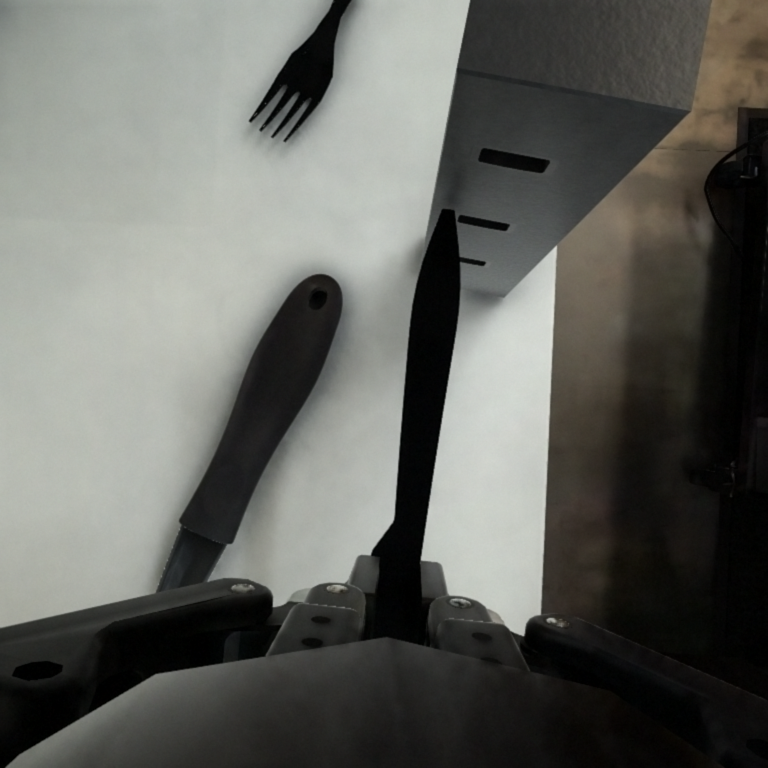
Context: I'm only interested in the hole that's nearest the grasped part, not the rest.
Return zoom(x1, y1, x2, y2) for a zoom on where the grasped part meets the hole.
zoom(340, 110, 570, 340)
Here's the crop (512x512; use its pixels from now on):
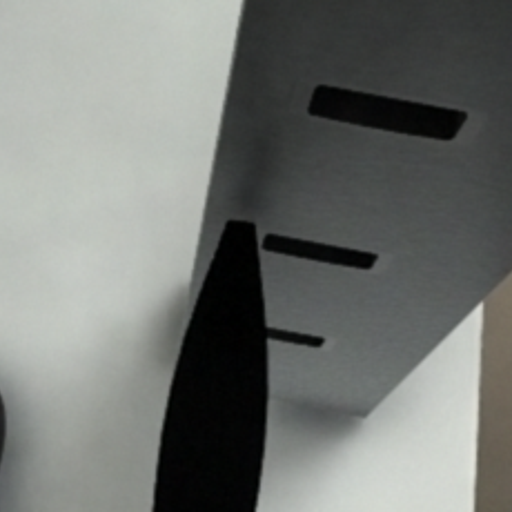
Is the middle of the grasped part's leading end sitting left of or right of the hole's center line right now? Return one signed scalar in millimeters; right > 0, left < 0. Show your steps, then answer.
Leading end at (240, 222), hole at (318, 252)
Gap along the axis ≈ 1.4 mm
Pushed straight in, it lands at (242, 212)
Its miss has a component of 82.3 px left
Scale that way ≈ 7.67 px/mm
Offset = 82.3 / 7.67 = 10.7 mm
Answer: -10.7
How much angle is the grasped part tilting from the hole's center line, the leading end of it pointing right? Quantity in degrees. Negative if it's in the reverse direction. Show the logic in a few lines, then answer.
Leading end at (240, 222)
30 mm back along its center line: (213, 455)
If it were straight, that would be at (195, 452)
The difference has a component of 18.7 px right
At about 7.93 px/mm, that's 18.7 / 7.93 = 2.4 mm
Its tail end leans asin(2.4 / 30) = 5° that way, so its leading end points left
Answer: -5
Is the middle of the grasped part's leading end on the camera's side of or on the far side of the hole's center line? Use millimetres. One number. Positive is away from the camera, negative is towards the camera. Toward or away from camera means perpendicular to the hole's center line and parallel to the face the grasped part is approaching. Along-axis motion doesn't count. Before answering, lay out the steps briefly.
Leading end at (240, 222), hole at (318, 252)
Gap along the axis ≈ 1.4 mm
Pushed straight in, it lands at (242, 212)
Its miss has a component of 26.5 px towards the camera
Scale that way ≈ 2.56 px/mm
Offset = 26.5 / 2.56 = 10.4 mm
Answer: -10.4
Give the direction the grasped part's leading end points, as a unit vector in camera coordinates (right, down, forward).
[0.12, -0.99, 0.05]
